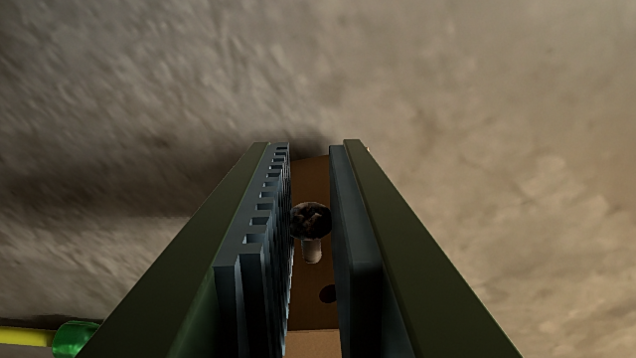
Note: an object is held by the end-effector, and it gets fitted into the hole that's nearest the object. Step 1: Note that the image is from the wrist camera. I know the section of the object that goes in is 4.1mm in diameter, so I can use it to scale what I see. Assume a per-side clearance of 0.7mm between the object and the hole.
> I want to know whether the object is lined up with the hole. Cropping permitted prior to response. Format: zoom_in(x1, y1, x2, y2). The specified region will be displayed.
zoom_in(230, 168, 420, 358)
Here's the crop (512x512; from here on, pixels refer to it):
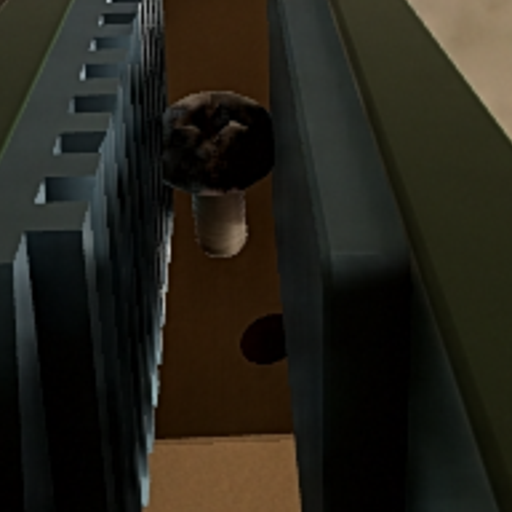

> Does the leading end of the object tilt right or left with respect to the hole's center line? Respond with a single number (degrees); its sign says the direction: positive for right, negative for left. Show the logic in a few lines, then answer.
Leading end at (221,240)
10 mm back along its center line: (214,152)
If it were straight, that would be at (182,149)
The difference has a component of 28.5 px right
At about 13.01 px/mm, that's 28.5 / 13.01 = 2.2 mm
Its back end leans asin(2.2 / 10) = 13° that way, so its leading end points left
Answer: -13

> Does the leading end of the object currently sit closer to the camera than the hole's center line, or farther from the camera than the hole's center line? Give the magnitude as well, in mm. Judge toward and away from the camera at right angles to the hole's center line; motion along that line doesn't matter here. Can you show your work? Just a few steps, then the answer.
Leading end at (221,240), hole at (269,338)
Gap along the axis ≈ 15.3 mm
Pushed straight in, it lands at (273,359)
Its miss has a component of 20.1 px closer to the camera
Scale that way ≈ 8.47 px/mm
Offset = 20.1 / 8.47 = 2.4 mm
Answer: closer, 2.4 mm

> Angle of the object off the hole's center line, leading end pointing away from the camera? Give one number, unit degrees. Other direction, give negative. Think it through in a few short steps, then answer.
If it were straight, the object would be seen about 49° from end-on
It's seen about 41° from end-on
Its back end leans 49 - 41 = 8° closer to the camera, so its leading end points farther from the camera
Answer: 8
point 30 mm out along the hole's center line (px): (159,85)
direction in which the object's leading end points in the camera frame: [0.05, 0.80, 0.60]
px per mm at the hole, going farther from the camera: 8.3
